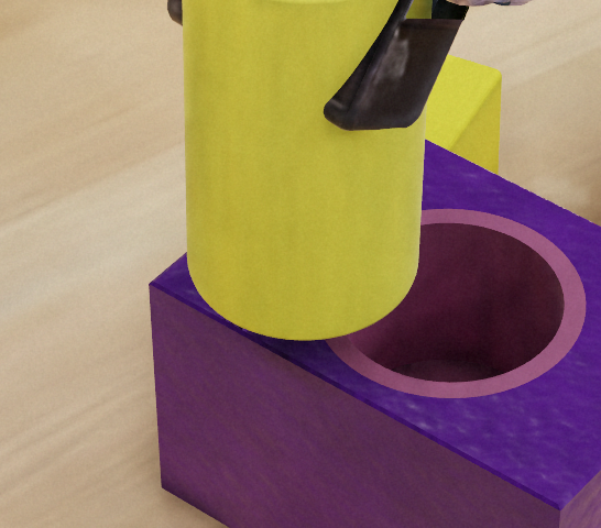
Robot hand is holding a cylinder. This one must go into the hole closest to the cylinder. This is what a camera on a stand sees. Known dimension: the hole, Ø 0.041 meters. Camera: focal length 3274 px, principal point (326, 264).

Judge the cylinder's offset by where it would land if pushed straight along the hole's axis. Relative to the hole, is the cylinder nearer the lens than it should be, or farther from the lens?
Nearer
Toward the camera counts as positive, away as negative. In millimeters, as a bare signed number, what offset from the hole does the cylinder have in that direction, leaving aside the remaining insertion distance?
12
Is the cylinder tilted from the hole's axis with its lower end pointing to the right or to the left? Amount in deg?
Left, 1°
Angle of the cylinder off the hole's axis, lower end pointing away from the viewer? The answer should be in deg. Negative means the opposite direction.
2
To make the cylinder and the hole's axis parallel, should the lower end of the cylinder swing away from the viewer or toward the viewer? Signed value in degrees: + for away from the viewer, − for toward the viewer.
-2
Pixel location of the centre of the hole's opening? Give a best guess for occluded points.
(449, 300)
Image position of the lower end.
(302, 259)
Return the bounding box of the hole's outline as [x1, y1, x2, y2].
[335, 223, 564, 382]
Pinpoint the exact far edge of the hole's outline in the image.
(447, 222)
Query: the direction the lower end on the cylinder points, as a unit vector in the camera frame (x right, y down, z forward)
[-0.02, 0.70, 0.71]
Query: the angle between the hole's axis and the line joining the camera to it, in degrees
46°
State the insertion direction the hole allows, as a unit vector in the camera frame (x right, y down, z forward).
[0.01, 0.73, 0.68]
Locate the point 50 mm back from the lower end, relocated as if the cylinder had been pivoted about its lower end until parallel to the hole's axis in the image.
(298, 33)
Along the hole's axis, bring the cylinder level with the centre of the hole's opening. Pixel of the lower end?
(304, 347)
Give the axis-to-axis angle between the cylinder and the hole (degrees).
2°
